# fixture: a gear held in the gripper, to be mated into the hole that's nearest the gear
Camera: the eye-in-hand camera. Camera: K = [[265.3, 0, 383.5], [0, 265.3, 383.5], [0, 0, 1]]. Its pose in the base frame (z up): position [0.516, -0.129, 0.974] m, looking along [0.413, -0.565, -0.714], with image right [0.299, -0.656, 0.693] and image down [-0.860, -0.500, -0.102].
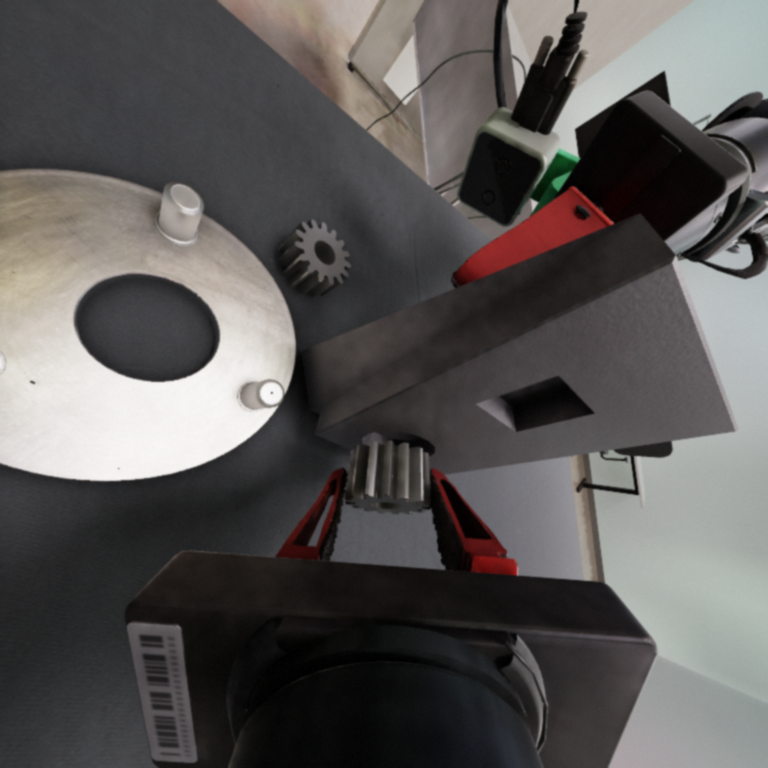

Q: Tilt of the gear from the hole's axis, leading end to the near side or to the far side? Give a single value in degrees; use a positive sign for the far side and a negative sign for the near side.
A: 1.6
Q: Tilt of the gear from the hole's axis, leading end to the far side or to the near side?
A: far side
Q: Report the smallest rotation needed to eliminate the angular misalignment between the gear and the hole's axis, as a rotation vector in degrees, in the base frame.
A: [0, -4, -2]
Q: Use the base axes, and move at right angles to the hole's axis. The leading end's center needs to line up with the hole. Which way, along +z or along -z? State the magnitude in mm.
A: 3.2 mm -z
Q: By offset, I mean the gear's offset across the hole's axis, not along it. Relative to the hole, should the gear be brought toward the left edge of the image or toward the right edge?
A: It should be brought toward the right edge.
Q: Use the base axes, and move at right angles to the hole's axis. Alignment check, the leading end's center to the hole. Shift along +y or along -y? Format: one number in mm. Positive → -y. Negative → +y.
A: 9.3
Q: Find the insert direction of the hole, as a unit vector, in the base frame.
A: [0.98, 0.00, -0.21]
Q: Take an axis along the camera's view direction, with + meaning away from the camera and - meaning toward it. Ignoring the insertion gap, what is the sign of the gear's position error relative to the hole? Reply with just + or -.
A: -
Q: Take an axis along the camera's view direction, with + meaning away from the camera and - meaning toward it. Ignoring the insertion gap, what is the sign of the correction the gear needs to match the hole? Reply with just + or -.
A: +
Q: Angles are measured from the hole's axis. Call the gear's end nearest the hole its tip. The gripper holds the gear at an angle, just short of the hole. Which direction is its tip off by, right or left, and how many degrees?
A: Left, 4.7 degrees
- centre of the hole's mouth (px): (398, 446)
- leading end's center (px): (390, 456)
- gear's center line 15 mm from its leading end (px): (388, 484)
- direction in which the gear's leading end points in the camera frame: [0.06, -0.81, 0.58]
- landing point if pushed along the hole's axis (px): (392, 440)
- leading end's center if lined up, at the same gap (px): (396, 462)
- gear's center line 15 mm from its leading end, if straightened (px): (386, 484)
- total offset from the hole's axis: 9.9 mm
